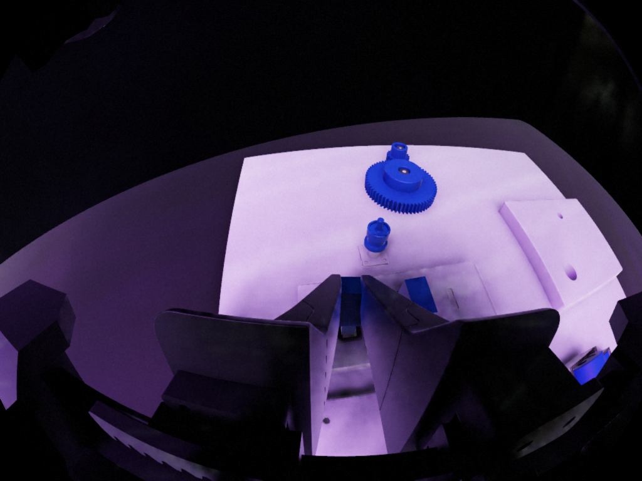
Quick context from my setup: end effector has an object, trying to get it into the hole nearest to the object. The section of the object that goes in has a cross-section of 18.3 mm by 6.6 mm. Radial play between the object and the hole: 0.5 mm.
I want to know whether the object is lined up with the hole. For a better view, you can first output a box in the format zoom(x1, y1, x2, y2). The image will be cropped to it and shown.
zoom(280, 250, 390, 360)
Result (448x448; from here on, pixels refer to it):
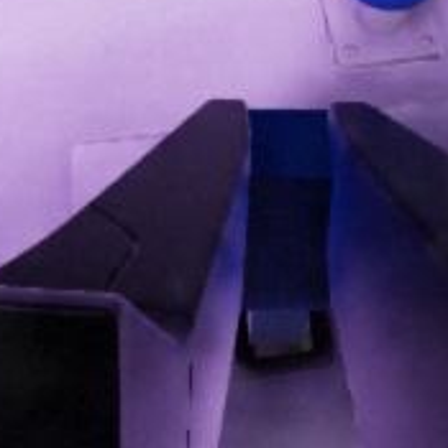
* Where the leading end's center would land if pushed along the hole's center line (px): (270, 298)

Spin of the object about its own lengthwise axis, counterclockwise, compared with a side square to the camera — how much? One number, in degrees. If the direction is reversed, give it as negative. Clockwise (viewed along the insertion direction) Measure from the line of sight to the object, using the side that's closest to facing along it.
+8

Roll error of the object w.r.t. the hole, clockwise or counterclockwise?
Clockwise

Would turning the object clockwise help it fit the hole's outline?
No.
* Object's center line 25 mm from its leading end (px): (290, 149)
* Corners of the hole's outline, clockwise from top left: (233, 221), (289, 214), (314, 350), (255, 358)

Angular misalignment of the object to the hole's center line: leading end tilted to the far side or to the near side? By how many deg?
Near side, 14°

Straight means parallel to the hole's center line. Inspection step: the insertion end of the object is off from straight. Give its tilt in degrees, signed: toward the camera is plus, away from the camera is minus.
14°
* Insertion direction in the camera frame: [0.03, 0.62, 0.78]

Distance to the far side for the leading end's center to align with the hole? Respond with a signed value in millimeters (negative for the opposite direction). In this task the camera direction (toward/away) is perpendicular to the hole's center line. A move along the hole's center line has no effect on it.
+2

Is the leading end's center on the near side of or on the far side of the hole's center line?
Near side
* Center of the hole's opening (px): (273, 284)
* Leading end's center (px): (273, 281)
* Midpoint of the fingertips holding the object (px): (276, 147)
